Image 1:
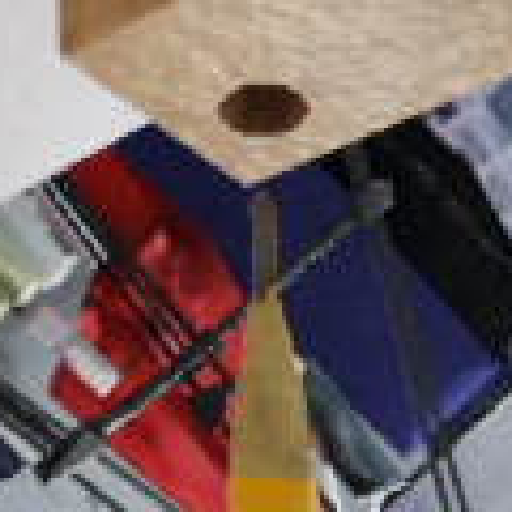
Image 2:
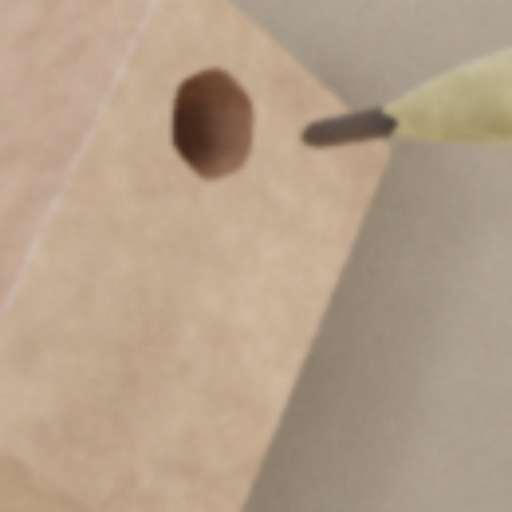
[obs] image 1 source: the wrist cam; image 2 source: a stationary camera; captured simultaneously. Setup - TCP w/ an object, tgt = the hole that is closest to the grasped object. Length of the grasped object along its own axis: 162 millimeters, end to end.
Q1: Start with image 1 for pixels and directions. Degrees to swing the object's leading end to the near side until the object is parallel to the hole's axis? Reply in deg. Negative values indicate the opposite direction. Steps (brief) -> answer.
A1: If it were straight, the object would be seen about 60° from end-on
It's seen about 65° from end-on
Its tail end leans 65 - 60 = 5° to the far side, so its leading end points to the near side
Answer: -5
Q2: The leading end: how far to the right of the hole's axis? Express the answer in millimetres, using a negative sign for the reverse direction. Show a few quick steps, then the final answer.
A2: Leading end at (262, 190), hole at (263, 110)
Gap along the axis ≈ 8.5 mm
Pushed straight in, it lands at (258, 99)
Its miss has a component of 4.3 px left
Scale that way ≈ 11.52 px/mm
Offset = 4.3 / 11.52 = 0.4 mm
Answer: -0.4
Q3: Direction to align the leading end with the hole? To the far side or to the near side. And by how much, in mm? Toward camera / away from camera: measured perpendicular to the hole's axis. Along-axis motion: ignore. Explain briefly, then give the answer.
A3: Image 1: leading end at (262, 190), hole at (263, 110)
Image 2: leading end at (305, 137), hole at (213, 123)
Let g be the gap along the axis, d the offset away from image 1's camera, and s the offset to the right in image 1
s ≈ -0.4 mm
In image 1 it looks 6.3 mm out along the axis: 0.85 g + 0.53 d = 6.3
In image 2 it looks 1.5 mm across the axis (down is positive): -0.96 d + 0.29 s = 1.5
Solving: g = 8.5 mm, d = -1.7 mm
Answer: Far side, 1.7 mm
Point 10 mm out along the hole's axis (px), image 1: (267, 216)
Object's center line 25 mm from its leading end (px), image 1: (271, 475)
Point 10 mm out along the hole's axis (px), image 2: (309, 115)
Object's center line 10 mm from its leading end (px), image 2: (404, 117)
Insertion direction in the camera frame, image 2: [-0.65, 0.12, 0.75]
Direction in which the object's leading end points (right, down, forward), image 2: [-0.62, 0.20, 0.76]
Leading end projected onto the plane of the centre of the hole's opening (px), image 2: (224, 143)
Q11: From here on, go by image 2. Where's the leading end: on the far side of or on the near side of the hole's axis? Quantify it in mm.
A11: Far side, 0.9 mm
